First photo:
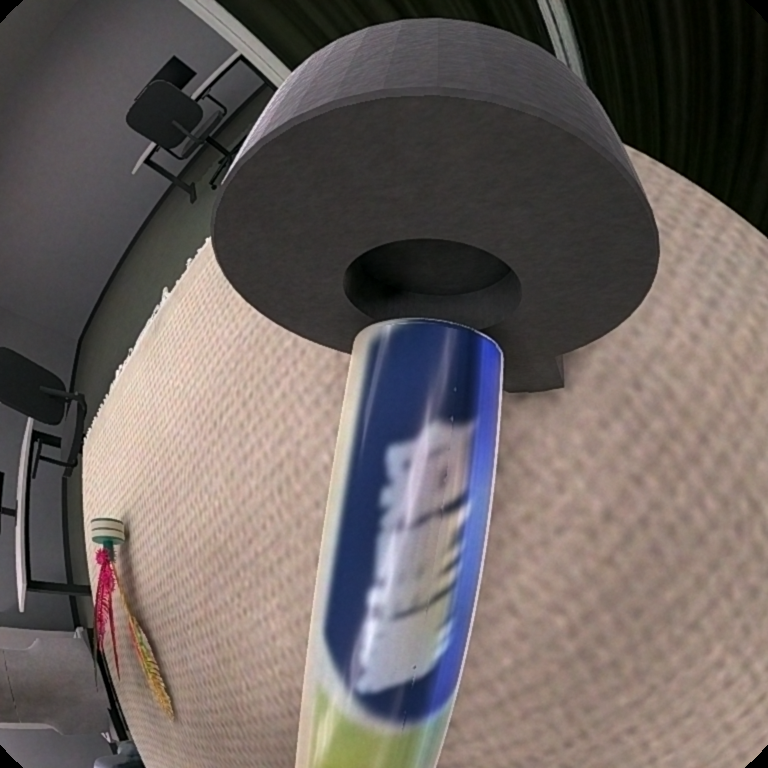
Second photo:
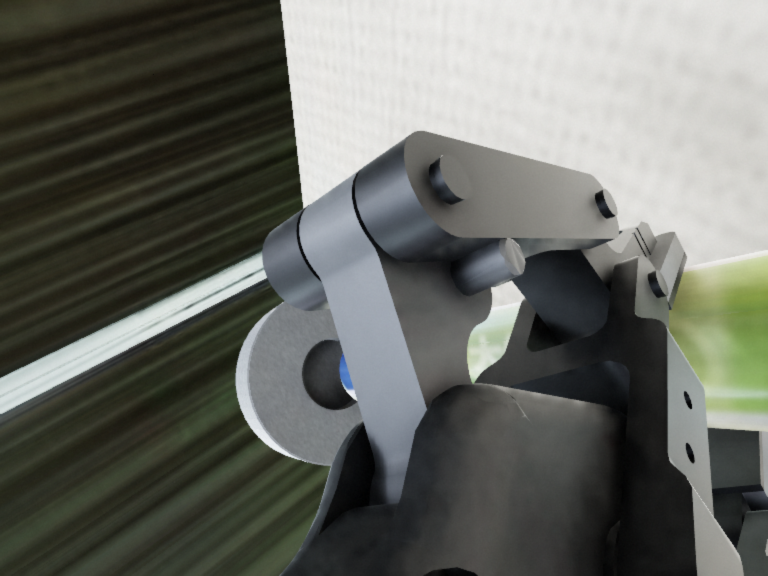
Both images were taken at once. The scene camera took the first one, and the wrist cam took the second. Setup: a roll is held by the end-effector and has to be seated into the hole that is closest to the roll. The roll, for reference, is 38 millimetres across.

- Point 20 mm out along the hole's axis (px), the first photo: (425, 384)
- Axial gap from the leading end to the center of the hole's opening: 5.0 mm
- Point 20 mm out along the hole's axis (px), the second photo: (350, 371)
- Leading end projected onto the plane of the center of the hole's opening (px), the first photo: (430, 331)
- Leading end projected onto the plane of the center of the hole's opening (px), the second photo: (367, 369)
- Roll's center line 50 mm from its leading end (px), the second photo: (415, 366)
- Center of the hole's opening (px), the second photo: (336, 373)
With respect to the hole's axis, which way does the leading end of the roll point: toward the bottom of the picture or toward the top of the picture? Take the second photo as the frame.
Up
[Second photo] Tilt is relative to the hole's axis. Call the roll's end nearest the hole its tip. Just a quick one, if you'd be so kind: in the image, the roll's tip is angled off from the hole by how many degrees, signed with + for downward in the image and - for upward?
-2°
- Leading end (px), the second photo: (370, 369)
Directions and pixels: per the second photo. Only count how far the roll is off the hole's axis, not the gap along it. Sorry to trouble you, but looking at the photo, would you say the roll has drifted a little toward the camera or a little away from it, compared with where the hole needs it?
away
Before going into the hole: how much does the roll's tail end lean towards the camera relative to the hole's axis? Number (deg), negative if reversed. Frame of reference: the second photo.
-1
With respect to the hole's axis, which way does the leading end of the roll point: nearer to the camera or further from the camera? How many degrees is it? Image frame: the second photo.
Nearer, 1°
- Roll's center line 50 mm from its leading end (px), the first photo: (403, 550)
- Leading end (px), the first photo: (428, 348)
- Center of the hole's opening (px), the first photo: (432, 295)
